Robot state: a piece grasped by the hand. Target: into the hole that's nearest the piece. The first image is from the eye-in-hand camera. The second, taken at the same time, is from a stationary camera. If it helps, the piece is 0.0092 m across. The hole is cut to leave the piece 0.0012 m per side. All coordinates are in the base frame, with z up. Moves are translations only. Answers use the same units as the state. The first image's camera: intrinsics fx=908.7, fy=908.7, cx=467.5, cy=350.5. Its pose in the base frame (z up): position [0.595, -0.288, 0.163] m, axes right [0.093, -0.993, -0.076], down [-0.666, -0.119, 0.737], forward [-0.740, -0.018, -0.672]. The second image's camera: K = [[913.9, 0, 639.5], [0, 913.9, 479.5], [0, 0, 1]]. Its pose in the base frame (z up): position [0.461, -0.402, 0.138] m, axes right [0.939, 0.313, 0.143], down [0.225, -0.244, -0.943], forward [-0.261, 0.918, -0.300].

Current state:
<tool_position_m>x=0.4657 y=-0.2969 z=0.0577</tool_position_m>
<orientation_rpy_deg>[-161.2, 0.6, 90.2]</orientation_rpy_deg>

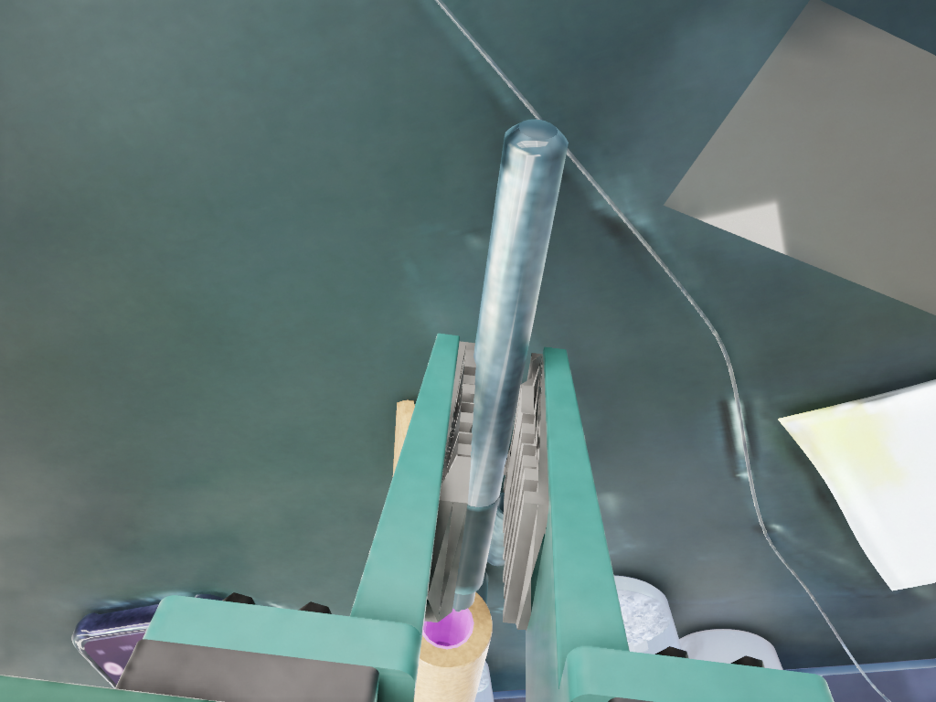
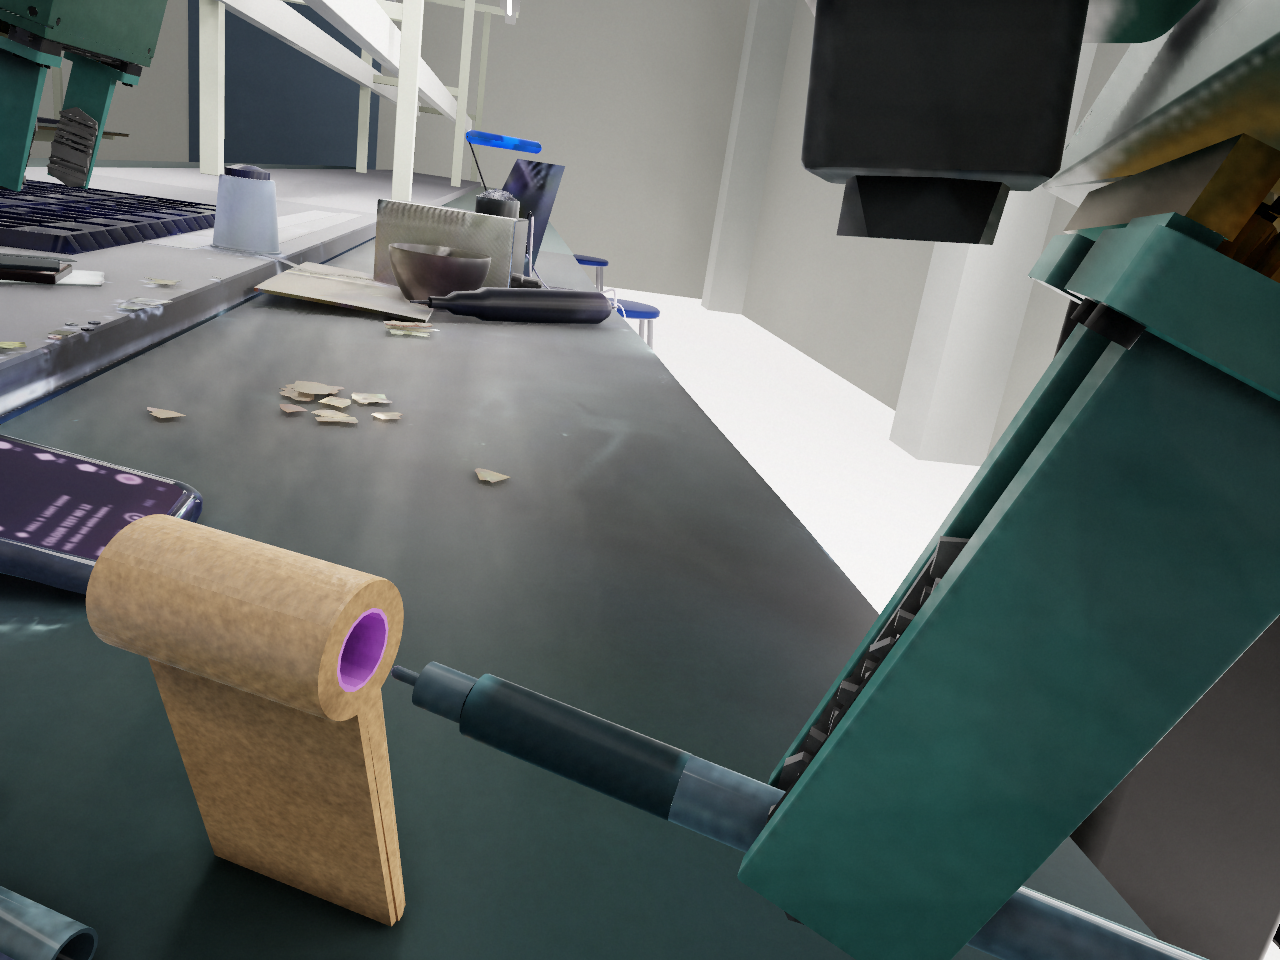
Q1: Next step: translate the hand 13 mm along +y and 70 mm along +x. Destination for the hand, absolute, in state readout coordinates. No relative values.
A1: x=0.5357 y=-0.2839 z=0.0577
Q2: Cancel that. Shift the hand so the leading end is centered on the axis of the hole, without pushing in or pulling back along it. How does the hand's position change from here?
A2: x=0.0000 y=0.0021 z=0.0005
